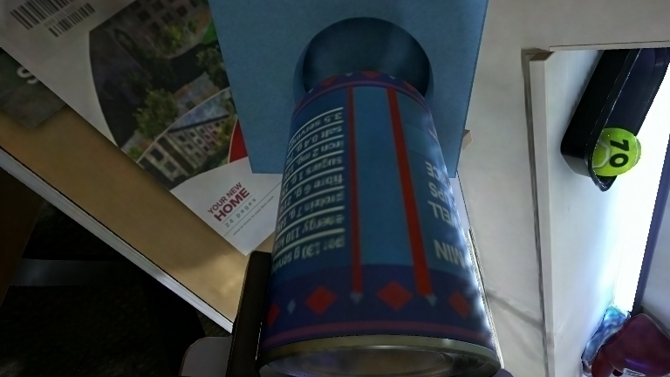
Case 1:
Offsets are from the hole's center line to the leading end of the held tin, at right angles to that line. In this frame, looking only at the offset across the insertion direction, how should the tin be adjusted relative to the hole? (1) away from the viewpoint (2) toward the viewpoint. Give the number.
2
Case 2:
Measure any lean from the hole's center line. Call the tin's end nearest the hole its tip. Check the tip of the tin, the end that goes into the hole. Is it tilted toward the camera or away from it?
Toward the camera
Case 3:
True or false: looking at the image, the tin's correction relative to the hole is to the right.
False
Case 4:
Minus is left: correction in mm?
-2.9 mm
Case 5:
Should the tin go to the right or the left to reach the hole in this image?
The left
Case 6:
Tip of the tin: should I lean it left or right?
Right.
